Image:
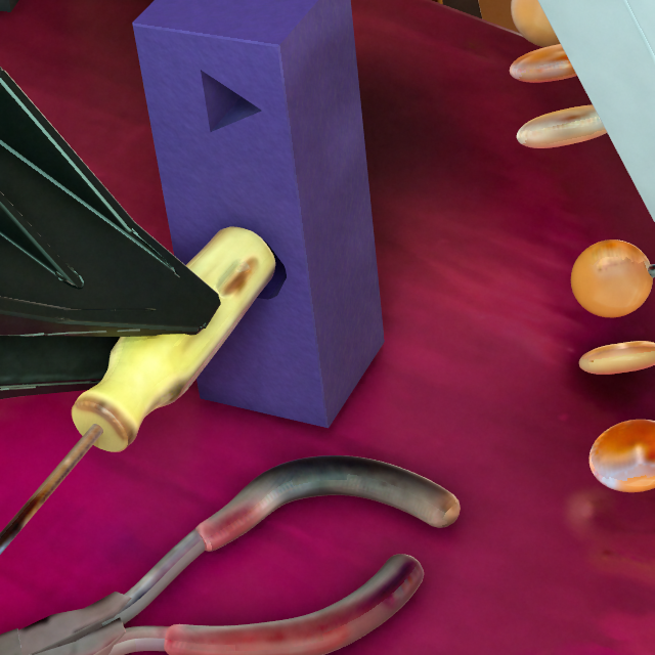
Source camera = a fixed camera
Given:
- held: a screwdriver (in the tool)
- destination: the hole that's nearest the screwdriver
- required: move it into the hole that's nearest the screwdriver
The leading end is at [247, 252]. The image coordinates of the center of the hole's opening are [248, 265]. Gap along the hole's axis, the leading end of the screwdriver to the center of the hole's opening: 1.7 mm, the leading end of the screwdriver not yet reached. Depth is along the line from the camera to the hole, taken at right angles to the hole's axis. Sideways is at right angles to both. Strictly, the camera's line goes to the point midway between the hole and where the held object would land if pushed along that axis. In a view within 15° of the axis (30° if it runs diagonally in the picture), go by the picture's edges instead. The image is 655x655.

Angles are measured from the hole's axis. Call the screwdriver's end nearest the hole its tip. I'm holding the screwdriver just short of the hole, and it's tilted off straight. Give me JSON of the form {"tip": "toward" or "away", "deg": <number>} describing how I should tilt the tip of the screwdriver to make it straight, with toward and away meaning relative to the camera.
{"tip": "away", "deg": 5.0}
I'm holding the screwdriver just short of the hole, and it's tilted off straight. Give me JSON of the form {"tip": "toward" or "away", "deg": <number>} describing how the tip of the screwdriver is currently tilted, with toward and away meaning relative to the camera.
{"tip": "toward", "deg": 5.0}
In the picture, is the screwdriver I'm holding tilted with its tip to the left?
No
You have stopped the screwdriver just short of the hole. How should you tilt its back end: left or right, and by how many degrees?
Right, 2.1°
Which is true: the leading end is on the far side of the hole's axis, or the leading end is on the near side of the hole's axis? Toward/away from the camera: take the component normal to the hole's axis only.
near side
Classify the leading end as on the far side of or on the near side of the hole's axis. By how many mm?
5.4 mm to the near side
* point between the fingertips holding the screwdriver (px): [178, 362]
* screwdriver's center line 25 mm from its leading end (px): [194, 314]
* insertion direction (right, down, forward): [0.41, -0.60, 0.69]
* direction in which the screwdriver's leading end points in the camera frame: [0.48, -0.62, 0.62]
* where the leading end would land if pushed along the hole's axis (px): [250, 248]
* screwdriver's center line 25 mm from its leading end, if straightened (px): [201, 312]
